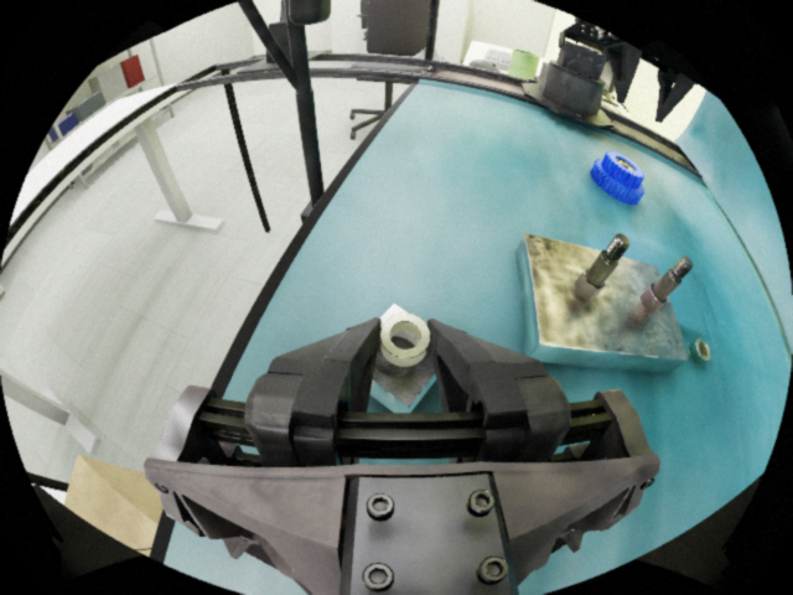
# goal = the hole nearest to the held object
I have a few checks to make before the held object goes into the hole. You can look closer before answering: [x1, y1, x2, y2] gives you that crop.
[320, 260, 460, 400]
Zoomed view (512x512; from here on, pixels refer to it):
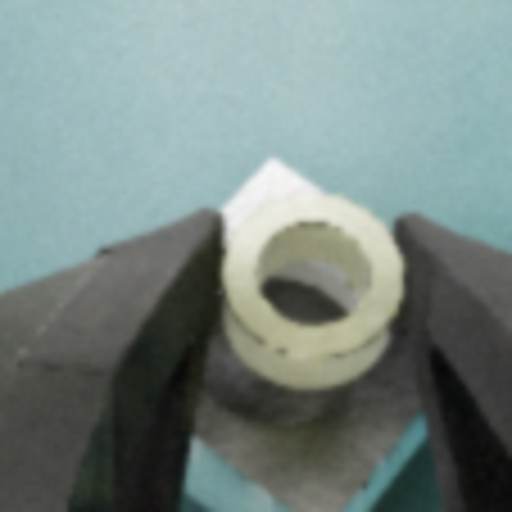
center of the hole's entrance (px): [277, 337]
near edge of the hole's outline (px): [264, 424]
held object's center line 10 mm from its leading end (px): [313, 278]
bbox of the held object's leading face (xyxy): [222, 232, 394, 389]
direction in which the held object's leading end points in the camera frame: [-0.04, 0.54, 0.84]
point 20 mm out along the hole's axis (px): [284, 273]
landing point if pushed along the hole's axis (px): [306, 319]
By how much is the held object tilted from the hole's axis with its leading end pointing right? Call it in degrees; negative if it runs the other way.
0.3
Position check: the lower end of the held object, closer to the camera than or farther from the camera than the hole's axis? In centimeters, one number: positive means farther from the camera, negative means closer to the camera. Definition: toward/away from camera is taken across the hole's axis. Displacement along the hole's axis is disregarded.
0.35
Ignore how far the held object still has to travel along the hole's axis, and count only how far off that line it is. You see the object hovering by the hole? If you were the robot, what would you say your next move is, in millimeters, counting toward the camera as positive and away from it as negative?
+3.5 mm
